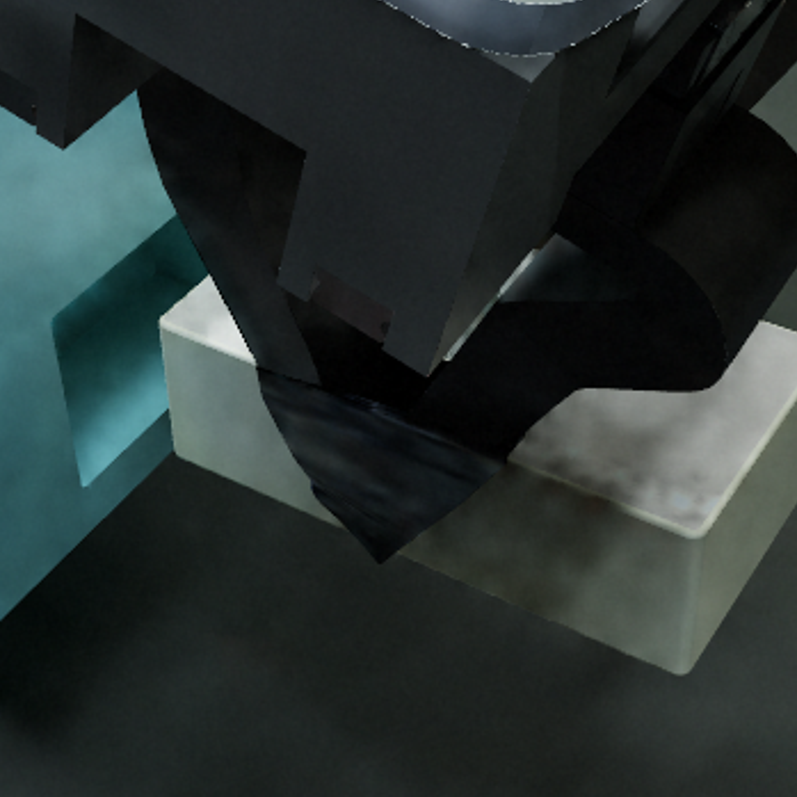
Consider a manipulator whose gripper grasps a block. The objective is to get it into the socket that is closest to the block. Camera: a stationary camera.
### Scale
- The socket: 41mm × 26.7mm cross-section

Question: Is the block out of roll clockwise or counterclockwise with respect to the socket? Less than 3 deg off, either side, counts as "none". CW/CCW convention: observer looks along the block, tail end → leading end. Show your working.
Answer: Across its leading end, its midline runs from (239, 245) to (251, 377)
Matched to the socket, that would run from (238, 245) to (251, 376)
So it's rolled about 1° clockwise
=> none

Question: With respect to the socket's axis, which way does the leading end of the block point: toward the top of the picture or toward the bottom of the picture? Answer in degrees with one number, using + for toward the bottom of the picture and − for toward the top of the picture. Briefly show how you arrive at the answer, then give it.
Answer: Leading end at (245, 313)
50 mm back along its center line: (602, 447)
If it were straight, that would be at (605, 440)
The difference has a component of 7.8 px toward the bottom of the picture
At about 8.82 px/mm, that's 7.8 / 8.82 = 0.9 mm
Its tail end leans asin(0.9 / 50) = 1° that way, so its leading end points toward the top of the picture
=> -1

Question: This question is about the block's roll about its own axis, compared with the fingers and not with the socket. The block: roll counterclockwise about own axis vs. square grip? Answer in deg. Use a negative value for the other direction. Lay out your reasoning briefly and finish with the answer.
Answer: Across its leading end, its midline runs from (239, 245) to (251, 377)
Square in the fingers, that would run from (234, 249) to (255, 372)
So it's rolled about 6° clockwise
=> -6

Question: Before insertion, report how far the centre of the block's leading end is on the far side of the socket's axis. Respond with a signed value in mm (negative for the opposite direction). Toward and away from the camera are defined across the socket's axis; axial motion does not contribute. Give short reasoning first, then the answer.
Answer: Leading end at (245, 313), socket at (170, 315)
Gap along the axis ≈ 8.6 mm
Pushed straight in, it lands at (190, 293)
Its miss has a component of 12.1 px to the far side
Scale that way ≈ 4.16 px/mm
Offset = 12.1 / 4.16 = 2.9 mm
=> 2.9
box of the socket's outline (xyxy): [49, 149, 269, 489]
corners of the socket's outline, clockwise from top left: (49, 319), (253, 149), (269, 311), (82, 489)
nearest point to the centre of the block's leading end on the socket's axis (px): (225, 335)
